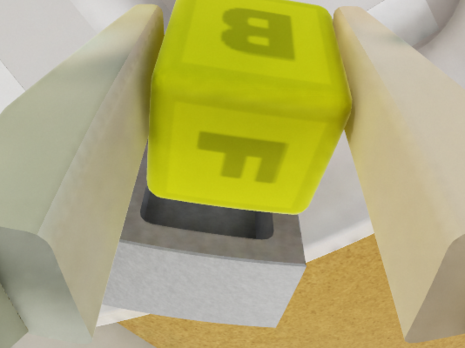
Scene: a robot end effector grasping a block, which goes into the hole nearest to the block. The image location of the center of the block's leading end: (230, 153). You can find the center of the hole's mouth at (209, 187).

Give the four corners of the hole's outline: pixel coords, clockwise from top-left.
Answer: (157, 140), (267, 158), (274, 241), (137, 221)
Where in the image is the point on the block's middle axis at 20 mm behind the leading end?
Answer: (244, 89)
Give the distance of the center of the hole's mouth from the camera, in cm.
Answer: 13.8 cm
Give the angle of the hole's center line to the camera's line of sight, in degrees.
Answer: 48
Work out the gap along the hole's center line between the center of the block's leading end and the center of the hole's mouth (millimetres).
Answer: 27.7
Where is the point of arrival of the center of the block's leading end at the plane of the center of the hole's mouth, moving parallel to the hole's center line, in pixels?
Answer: (211, 230)
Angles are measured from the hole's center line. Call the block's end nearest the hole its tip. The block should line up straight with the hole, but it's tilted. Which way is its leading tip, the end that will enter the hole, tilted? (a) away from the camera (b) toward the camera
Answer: a
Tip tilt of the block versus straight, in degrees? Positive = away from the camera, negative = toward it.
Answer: +11°
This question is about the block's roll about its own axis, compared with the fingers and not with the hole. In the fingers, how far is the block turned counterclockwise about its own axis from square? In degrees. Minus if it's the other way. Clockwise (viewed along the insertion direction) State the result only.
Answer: -1
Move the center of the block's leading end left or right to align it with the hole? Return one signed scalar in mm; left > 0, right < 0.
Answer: 3.2
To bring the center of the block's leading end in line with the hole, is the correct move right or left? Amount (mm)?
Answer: 3.2 mm left
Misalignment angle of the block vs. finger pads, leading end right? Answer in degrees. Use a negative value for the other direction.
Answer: -9
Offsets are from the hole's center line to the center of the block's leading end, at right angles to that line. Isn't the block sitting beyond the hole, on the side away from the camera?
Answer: No
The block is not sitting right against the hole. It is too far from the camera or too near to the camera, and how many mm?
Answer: Too near to the camera, by 17.2 mm.
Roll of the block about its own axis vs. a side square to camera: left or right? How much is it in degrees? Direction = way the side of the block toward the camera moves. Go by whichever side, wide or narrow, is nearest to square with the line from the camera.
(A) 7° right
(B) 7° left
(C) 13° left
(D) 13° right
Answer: A
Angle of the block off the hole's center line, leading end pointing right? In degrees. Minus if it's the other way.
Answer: 1
